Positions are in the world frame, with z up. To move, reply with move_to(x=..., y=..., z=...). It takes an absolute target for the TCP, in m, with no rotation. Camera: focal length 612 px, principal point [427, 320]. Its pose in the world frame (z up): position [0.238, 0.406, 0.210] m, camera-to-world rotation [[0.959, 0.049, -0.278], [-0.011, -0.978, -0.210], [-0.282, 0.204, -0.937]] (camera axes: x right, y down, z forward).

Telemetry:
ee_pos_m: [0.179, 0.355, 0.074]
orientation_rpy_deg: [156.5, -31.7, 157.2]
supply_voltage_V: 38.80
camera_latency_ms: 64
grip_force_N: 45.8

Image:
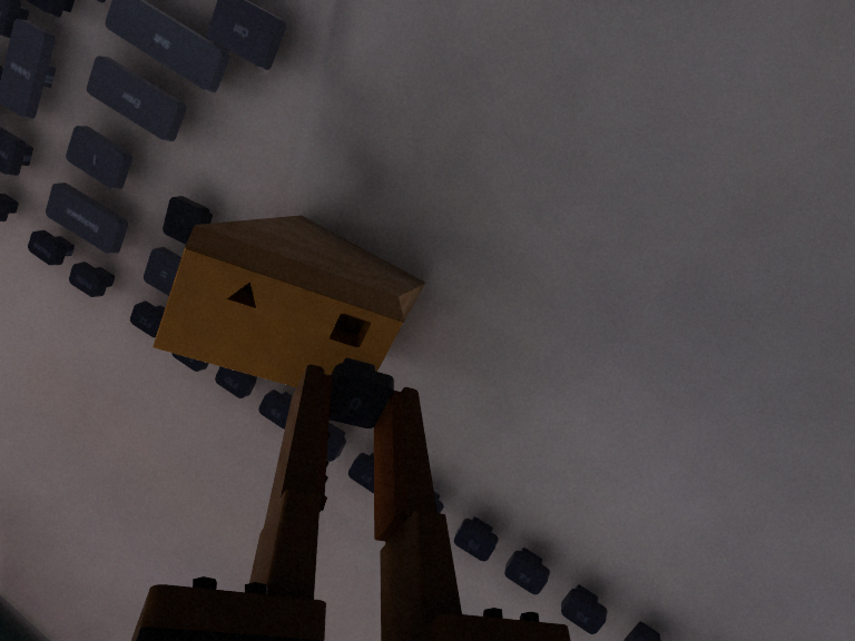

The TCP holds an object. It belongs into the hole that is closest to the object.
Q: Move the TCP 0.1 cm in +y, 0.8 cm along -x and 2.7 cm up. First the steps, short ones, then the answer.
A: Now at [0.179, 0.355, 0.074]
Move by [-0.008, 0.001, 0.027]
x: 0.179 - 0.008 = 0.171
y: 0.355 + 0.001 = 0.356
z: 0.074 + 0.027 = 0.101
Final answer: move_to(x=0.171, y=0.356, z=0.101)

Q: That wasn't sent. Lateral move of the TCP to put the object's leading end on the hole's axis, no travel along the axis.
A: move_to(x=0.179, y=0.355, z=0.074)

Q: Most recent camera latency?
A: 64 ms
